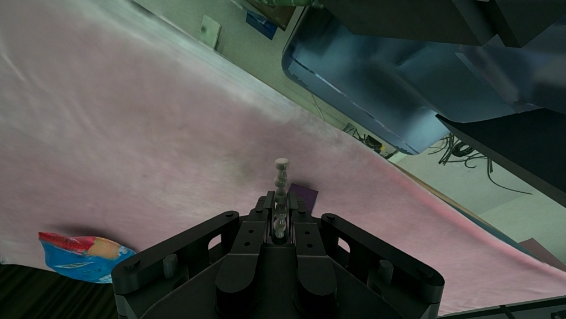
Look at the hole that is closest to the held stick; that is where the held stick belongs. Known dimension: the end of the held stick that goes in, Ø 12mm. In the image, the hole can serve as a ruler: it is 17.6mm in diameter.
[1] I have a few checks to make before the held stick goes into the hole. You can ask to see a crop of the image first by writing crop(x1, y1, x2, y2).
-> crop(220, 170, 320, 270)
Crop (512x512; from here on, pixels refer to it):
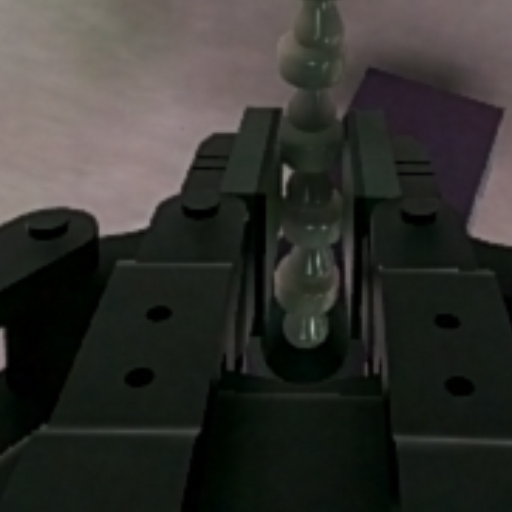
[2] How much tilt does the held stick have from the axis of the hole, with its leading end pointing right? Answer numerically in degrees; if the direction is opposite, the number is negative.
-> 0
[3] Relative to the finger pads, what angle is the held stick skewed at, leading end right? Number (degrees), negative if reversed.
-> 0
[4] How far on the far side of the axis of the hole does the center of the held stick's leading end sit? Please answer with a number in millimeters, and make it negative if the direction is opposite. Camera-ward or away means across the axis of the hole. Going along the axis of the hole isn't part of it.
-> -0.2
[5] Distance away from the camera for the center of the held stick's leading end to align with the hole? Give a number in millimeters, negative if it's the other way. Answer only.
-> 0.2
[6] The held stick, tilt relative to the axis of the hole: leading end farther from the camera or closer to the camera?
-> closer
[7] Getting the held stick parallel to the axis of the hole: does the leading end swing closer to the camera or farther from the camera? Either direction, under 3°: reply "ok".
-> farther
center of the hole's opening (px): (304, 340)
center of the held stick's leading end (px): (305, 333)
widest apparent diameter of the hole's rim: 89 px
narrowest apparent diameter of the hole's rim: 86 px
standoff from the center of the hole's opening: 3.2 mm
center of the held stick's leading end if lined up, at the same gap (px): (304, 332)
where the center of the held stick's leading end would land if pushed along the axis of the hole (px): (305, 341)
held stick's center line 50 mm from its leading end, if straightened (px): (308, 175)
